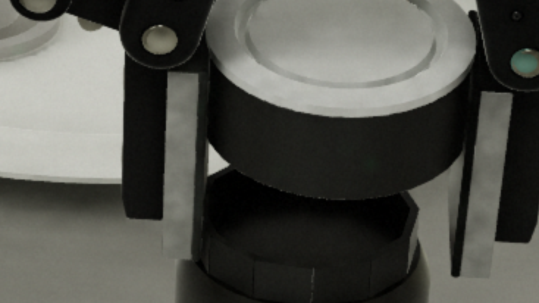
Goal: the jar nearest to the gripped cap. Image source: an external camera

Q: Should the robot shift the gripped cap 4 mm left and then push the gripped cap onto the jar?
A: No. Tilt the gripped cap's back end 5° away from the camera, pivoting on its leading end. Then make that move, and guide it straight on.
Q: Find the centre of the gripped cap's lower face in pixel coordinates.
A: (334, 121)
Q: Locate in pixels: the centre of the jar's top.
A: (306, 207)
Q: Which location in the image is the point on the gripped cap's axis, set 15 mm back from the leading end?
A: (340, 39)
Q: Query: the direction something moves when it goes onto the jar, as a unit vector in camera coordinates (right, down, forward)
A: [-0.04, 0.88, 0.48]
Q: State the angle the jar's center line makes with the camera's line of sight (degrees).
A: 58°
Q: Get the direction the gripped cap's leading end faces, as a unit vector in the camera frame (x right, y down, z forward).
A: [-0.04, 0.83, 0.55]
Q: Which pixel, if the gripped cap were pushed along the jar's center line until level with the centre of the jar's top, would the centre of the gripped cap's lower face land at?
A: (329, 208)
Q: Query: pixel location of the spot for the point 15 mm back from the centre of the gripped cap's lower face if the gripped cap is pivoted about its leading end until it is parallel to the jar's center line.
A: (340, 35)
